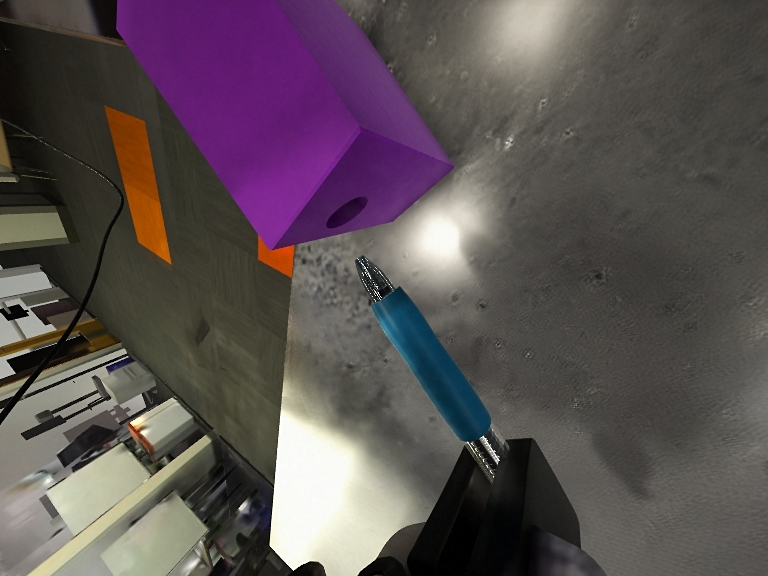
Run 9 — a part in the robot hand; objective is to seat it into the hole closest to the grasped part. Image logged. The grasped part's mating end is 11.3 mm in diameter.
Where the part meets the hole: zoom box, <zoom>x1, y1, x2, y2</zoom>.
<zoom>210, 130, 460, 380</zoom>
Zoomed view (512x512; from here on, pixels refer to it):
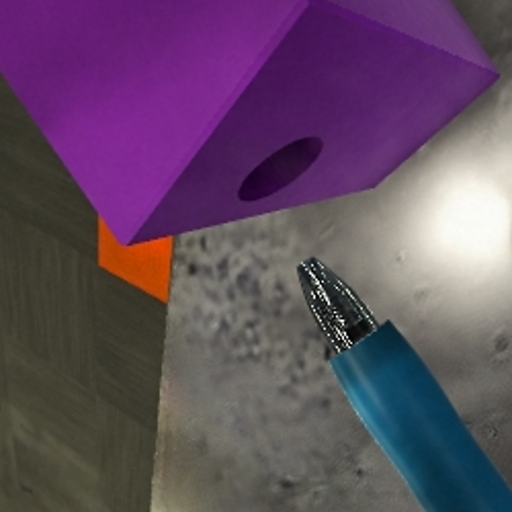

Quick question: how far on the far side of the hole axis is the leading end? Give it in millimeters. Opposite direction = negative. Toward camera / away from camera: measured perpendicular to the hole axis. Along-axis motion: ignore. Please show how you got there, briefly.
Leading end at x=305, y=262, hole at x=281, y=170
Gap along the axis ≈ 12.2 mm
Pushed straight in, it lands at x=251, y=184
Its miss has a component of 5.4 px nearer to the camera
Scale that way ≈ 2.57 px/mm
Offset = 5.4 / 2.57 = 2.1 mm
So: -2.1

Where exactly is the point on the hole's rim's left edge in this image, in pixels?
x=239, y=199

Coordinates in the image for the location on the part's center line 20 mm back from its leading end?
x=392, y=389

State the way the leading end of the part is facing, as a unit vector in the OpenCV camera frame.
[-0.56, -0.83, -0.01]

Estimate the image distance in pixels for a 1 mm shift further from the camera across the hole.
2.5
